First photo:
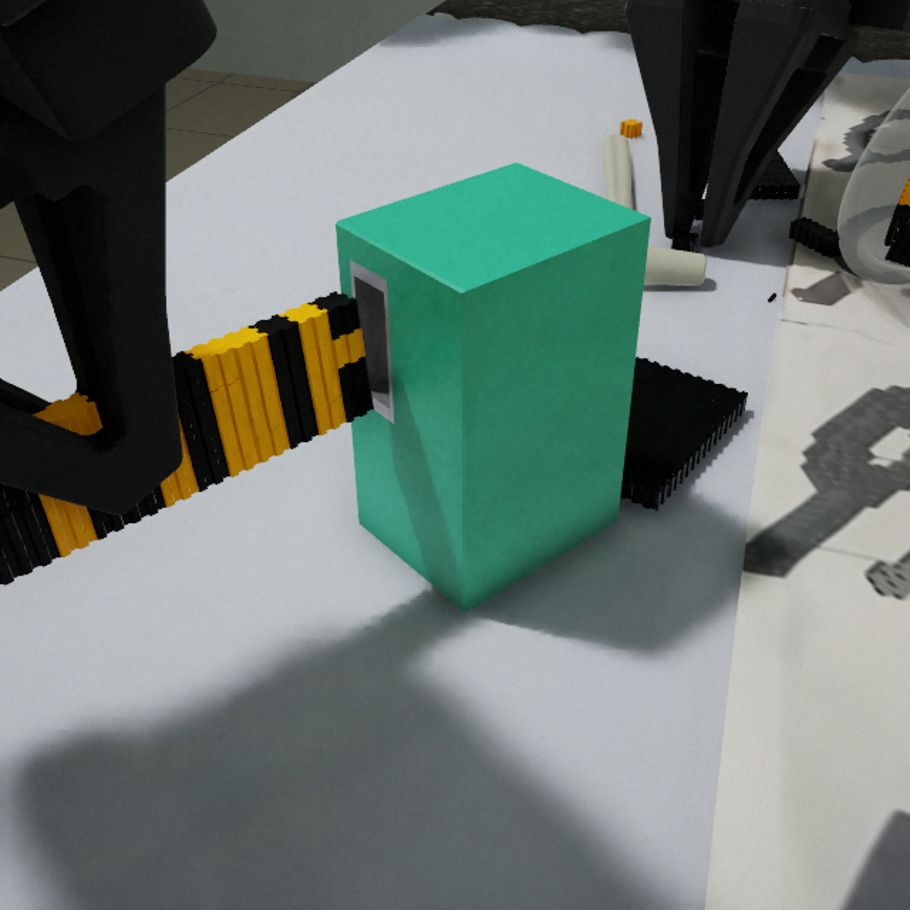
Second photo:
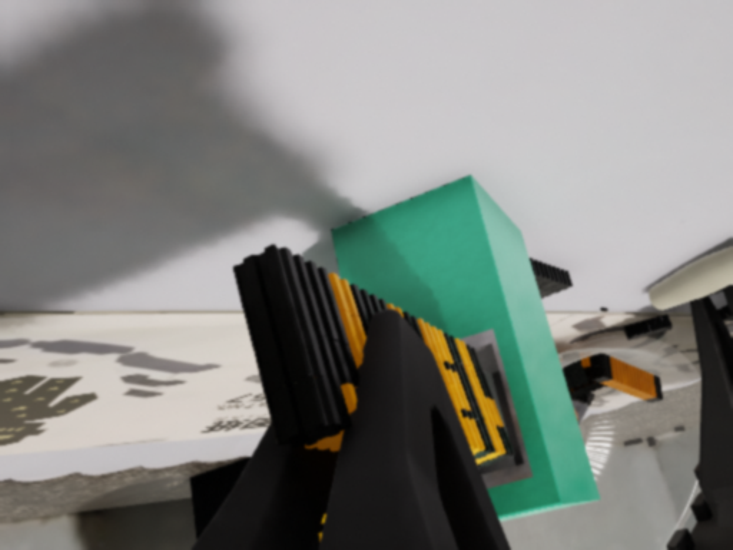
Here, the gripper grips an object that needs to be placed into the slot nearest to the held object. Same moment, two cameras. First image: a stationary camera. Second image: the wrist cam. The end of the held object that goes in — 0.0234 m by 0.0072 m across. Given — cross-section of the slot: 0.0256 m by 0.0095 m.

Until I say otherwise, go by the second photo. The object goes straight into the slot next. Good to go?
Not yet. Twist the object 7° clockwise, as seen from its back end. Then slide it straight in.

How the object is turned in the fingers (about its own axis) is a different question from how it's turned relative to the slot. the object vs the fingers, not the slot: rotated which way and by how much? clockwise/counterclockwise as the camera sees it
counterclockwise, 7°

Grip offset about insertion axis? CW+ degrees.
-7°
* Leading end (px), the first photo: [356, 350]
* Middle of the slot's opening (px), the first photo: [372, 343]
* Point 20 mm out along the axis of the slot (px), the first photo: [284, 379]
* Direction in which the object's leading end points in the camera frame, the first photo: [0.76, -0.40, 0.51]
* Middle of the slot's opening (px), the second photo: [486, 407]
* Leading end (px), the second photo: [480, 406]
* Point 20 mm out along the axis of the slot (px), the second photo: [454, 398]
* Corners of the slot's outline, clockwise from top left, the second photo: [451, 355], [492, 343], [524, 464], [480, 475]
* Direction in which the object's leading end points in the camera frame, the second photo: [0.44, 0.25, 0.86]
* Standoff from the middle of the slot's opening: 4 mm
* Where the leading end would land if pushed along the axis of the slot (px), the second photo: [485, 407]
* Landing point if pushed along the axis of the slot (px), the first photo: [372, 344]
